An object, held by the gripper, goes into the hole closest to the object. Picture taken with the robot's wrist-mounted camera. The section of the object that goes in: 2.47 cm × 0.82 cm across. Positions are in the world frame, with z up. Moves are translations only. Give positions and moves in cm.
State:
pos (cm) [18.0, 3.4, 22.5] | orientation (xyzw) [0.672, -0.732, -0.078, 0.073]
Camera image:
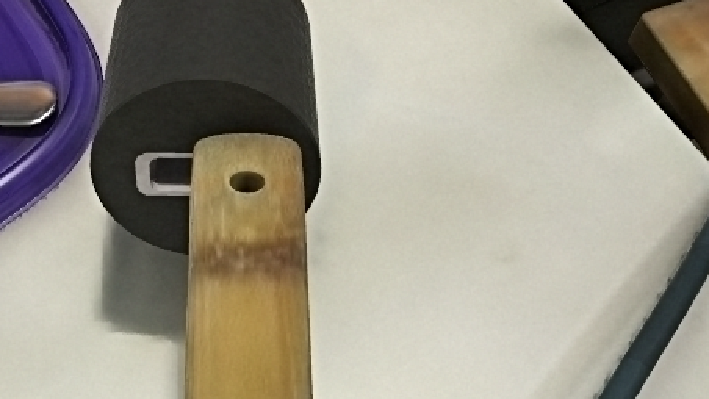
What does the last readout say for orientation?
[0.672, -0.732, -0.078, 0.073]
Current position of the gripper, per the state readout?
[18.0, 3.4, 22.5]
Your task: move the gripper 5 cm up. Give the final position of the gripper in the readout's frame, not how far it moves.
[18.0, 3.4, 27.5]
